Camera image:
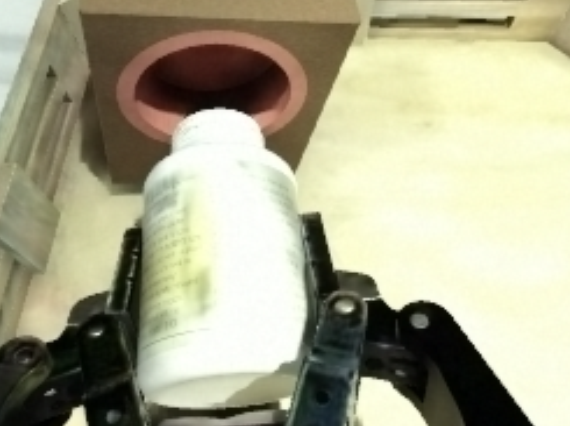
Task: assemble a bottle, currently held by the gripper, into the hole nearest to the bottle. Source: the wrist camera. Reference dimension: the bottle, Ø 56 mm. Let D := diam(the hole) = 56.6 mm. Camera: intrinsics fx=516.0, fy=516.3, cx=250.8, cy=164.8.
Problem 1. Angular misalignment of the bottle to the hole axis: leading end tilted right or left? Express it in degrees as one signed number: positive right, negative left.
1
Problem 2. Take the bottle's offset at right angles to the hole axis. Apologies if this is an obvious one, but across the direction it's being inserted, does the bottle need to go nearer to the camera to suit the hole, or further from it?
nearer
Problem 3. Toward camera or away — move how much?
21.6 mm toward the camera.
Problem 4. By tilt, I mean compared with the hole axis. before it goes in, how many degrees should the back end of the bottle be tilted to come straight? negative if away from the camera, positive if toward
-5°
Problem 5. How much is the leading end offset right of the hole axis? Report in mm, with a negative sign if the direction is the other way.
0.5
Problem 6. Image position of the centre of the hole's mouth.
(213,98)
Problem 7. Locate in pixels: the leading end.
(217,136)
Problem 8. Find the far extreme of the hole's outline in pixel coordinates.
(216,140)
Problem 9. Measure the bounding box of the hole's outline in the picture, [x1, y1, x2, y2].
[133, 43, 291, 141]
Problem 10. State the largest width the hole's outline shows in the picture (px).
157 px
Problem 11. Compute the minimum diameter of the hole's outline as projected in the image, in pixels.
96 px
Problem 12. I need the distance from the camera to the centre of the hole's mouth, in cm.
19.0 cm
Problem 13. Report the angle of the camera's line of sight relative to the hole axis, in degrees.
53 degrees
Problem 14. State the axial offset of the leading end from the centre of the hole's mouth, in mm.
2.5 mm
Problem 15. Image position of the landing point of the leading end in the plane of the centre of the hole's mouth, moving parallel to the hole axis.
(217,131)
